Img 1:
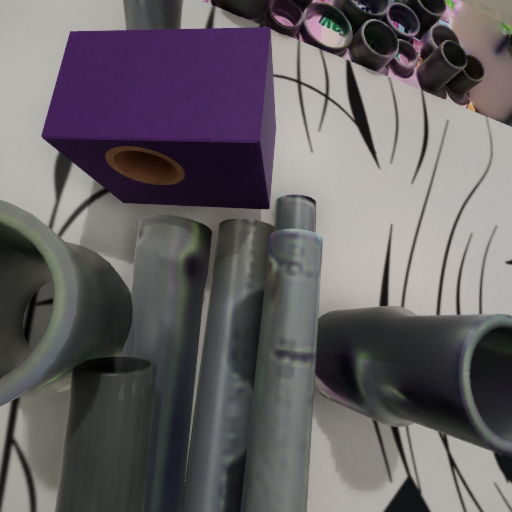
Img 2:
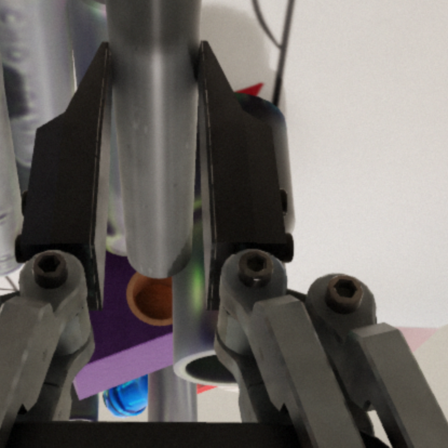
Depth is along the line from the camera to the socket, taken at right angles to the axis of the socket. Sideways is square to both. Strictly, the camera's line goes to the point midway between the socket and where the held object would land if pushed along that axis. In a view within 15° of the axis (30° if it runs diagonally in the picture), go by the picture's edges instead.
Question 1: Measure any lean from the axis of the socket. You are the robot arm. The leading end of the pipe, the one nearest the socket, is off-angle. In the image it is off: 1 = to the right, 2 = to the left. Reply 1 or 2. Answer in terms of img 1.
2

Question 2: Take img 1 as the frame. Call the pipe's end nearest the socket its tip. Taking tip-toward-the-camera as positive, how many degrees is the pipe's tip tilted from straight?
5 degrees

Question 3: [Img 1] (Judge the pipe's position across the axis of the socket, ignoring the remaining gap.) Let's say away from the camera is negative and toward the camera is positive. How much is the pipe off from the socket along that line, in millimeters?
+12.2 mm

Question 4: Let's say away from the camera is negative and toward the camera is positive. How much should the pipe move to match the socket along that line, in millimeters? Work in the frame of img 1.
-12.2 mm

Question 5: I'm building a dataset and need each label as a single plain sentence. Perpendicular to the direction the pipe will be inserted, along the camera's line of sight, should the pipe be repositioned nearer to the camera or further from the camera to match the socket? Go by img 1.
It should be repositioned further from the camera.

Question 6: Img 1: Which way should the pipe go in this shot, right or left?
It should go left.

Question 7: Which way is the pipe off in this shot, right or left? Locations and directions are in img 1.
It's off to the right.

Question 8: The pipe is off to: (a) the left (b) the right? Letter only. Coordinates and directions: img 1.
b
